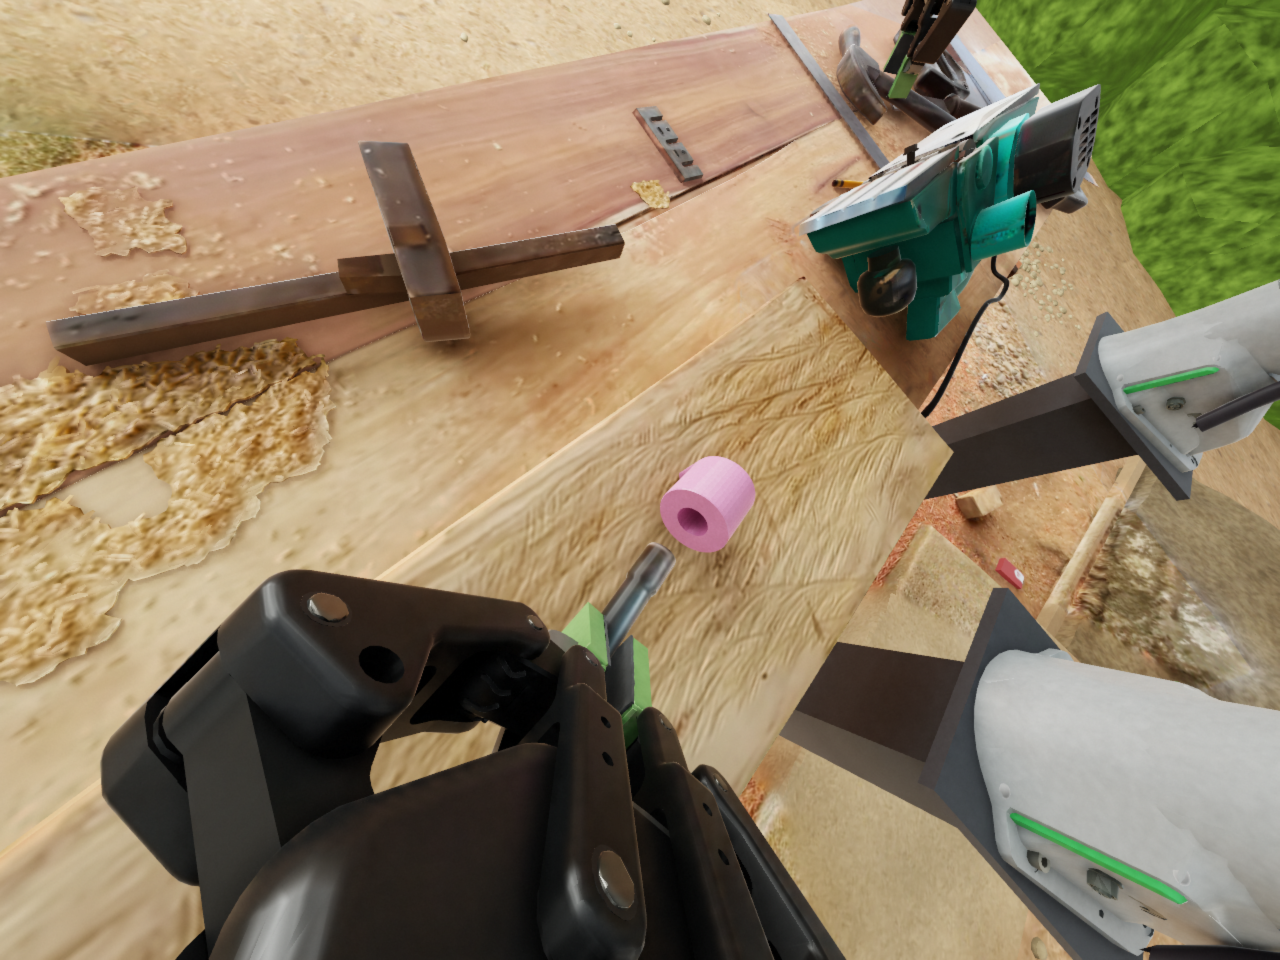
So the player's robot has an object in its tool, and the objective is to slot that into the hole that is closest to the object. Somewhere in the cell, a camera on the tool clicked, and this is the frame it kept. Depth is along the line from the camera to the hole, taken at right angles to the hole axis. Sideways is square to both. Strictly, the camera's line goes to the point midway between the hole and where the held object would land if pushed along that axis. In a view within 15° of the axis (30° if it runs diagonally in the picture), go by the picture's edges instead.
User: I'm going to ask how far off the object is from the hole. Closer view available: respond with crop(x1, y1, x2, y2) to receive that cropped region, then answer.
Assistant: crop(580, 490, 750, 660)
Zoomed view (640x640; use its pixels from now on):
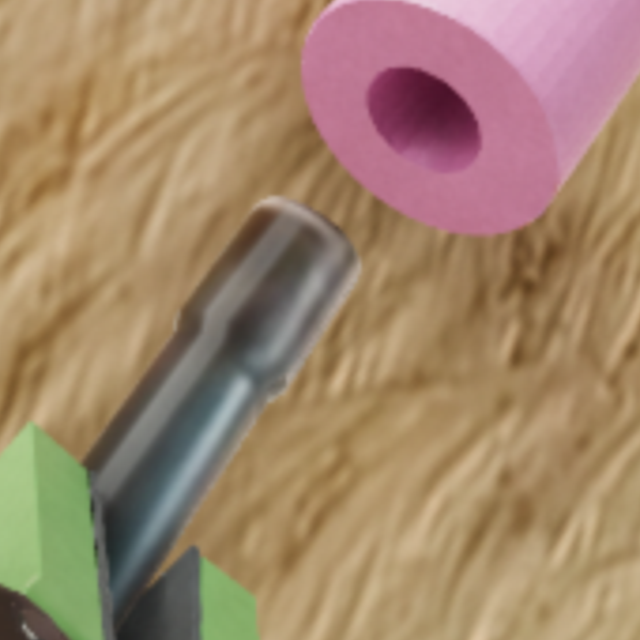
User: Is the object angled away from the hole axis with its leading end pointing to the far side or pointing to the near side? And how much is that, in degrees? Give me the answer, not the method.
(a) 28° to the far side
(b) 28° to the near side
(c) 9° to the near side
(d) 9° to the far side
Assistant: c
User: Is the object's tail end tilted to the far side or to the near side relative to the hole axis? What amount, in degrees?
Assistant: 9° to the far side
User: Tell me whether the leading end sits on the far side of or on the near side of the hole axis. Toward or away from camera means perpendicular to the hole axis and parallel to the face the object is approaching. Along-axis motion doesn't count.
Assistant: Far side
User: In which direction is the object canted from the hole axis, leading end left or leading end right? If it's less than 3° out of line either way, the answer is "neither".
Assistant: Left
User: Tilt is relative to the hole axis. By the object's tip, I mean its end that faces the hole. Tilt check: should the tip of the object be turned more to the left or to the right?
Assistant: right
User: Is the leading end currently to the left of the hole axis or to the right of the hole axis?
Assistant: Left
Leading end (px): [309, 237]
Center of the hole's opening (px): [422, 120]
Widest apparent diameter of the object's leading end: 127 px
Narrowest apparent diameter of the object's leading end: 55 px
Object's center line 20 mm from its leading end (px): [215, 374]
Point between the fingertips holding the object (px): [50, 610]
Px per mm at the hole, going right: 8.5
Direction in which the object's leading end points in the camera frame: [0.54, -0.64, 0.54]
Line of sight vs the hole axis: 49°
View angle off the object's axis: 64°
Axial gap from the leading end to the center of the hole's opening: 17.7 mm
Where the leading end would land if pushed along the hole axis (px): [384, 147]
